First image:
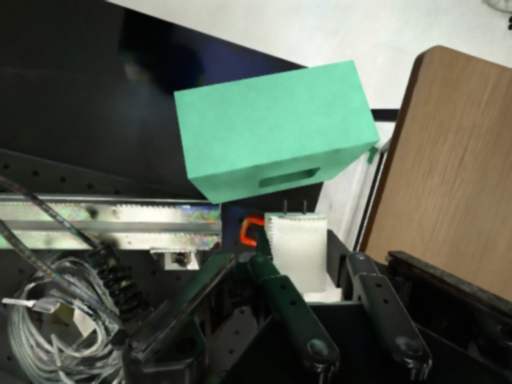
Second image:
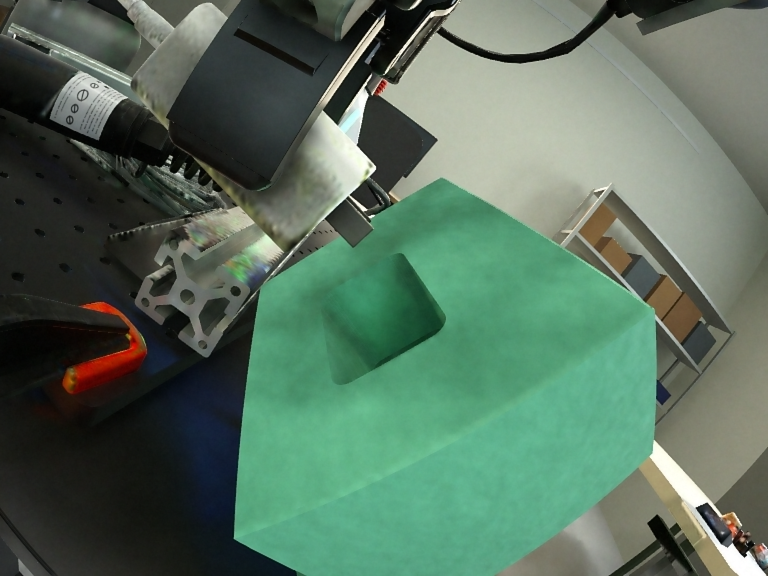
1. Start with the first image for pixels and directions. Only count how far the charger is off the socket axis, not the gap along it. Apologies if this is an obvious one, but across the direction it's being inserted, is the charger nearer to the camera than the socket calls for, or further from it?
nearer

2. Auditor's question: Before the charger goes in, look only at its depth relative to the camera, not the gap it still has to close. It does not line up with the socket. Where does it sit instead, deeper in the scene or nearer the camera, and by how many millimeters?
Nearer the camera, 7.6 mm

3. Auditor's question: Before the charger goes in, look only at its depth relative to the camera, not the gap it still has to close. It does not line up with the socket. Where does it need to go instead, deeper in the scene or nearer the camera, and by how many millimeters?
Deeper in the scene, 7.6 mm

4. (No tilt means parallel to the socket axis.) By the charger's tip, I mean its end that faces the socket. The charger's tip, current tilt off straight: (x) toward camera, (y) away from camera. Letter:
x

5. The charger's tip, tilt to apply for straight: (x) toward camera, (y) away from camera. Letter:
y

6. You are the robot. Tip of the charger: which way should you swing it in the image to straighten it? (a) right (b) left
b

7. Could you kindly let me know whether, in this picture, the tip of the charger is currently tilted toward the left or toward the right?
The tip is tilted toward the right.

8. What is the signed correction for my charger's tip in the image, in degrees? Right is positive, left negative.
-14°
